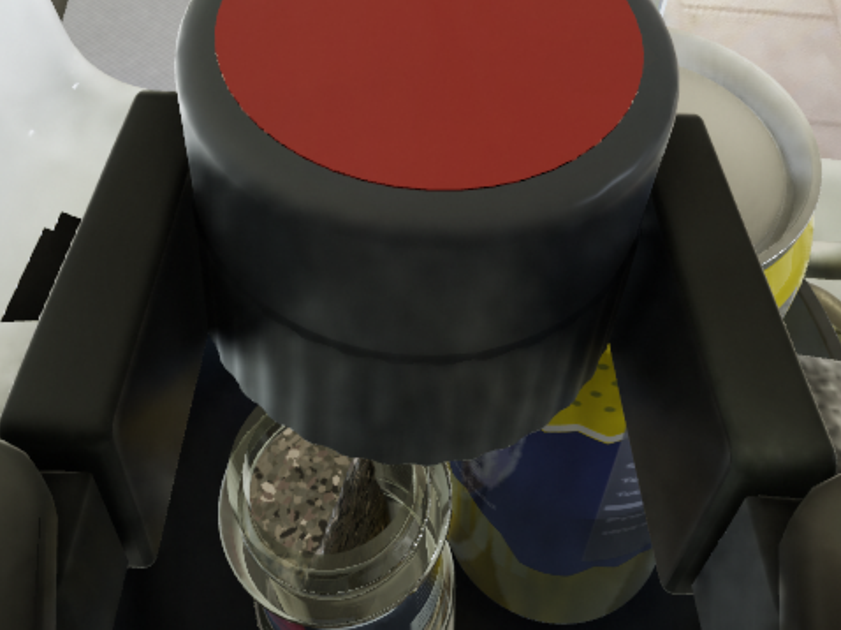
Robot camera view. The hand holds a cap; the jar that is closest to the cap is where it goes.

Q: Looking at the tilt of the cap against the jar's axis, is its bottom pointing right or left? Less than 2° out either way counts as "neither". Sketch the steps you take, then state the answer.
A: Bottom at (409, 264)
30 mm back along its center line: (427, 59)
If it were straight, that would be at (398, 58)
The difference has a component of 27.7 px right
At about 11.92 px/mm, that's 27.7 / 11.92 = 2.3 mm
Its top leans asin(2.3 / 30) = 4° that way, so its bottom points left
So: left
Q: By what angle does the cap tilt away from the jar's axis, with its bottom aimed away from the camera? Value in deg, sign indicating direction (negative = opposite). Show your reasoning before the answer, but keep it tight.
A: If it were straight, the cap would be seen about 34° from end-on
It's seen about 34° from end-on
Its top leans 34 - 34 = 0°
So: 0
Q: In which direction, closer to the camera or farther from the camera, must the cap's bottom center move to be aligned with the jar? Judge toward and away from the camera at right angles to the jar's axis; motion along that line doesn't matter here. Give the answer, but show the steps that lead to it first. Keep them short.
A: Bottom at (409, 264), jar at (328, 464)
Gap along the axis ≈ 64.0 mm
Pushed straight on, it lands at (422, 493)
Its miss has a component of 46.1 px closer to the camera
Scale that way ≈ 6.13 px/mm
Offset = 46.1 / 6.13 = 7.5 mm
So: farther
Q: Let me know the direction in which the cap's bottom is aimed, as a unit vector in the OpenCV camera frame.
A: [-0.05, 0.68, 0.73]
